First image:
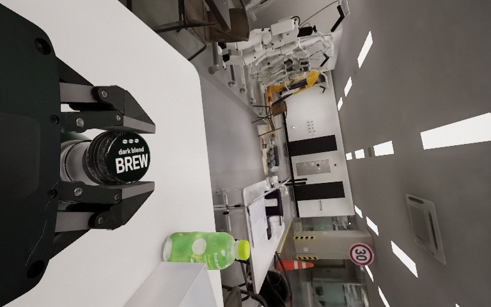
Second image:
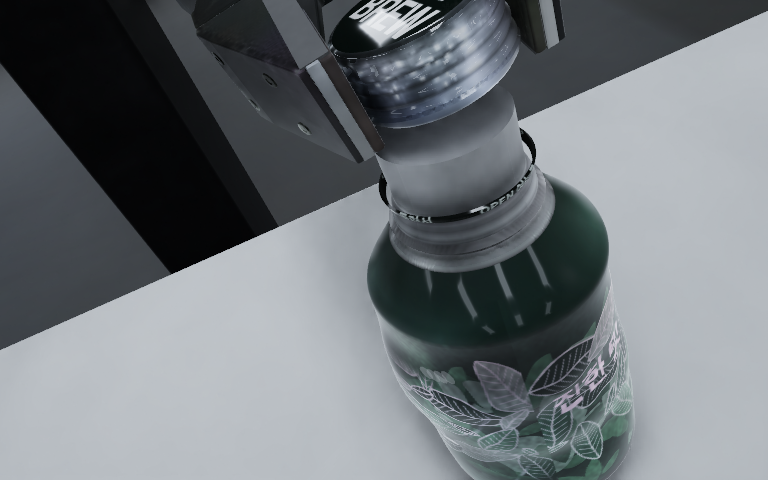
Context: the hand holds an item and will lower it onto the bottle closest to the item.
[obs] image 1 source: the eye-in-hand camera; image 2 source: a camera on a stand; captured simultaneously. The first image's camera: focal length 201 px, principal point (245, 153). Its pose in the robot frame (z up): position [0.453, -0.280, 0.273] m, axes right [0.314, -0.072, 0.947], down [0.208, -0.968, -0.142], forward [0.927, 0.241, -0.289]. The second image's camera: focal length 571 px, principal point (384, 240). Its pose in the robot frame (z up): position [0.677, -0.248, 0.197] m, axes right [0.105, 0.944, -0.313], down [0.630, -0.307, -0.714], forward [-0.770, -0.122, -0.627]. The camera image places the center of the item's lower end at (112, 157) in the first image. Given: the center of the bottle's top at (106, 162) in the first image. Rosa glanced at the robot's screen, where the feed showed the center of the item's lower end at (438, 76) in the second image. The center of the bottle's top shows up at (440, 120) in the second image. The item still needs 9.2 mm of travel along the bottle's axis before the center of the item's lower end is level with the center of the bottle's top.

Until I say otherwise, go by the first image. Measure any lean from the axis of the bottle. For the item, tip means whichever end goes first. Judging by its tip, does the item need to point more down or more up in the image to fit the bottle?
down

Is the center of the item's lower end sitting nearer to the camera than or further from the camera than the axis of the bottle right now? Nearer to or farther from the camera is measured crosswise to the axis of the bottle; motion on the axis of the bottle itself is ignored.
Nearer

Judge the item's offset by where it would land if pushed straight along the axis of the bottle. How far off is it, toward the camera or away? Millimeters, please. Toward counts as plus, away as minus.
+1.7 mm

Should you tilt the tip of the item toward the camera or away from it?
toward

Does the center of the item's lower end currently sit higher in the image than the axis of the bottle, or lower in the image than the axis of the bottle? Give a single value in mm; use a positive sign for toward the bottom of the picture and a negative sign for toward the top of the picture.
-3.2

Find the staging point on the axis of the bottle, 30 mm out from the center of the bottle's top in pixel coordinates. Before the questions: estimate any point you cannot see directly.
(138, 157)

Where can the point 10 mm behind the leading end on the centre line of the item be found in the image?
(123, 157)

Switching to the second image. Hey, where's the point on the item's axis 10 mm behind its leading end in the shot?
(420, 36)

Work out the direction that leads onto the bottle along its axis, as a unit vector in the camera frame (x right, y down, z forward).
[0.31, 0.71, 0.63]

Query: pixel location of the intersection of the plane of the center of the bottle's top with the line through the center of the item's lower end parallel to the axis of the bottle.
(448, 111)

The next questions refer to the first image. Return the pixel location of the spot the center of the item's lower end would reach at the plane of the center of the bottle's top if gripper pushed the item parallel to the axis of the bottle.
(103, 159)

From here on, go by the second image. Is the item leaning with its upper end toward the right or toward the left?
Its upper end is leaning toward the left.
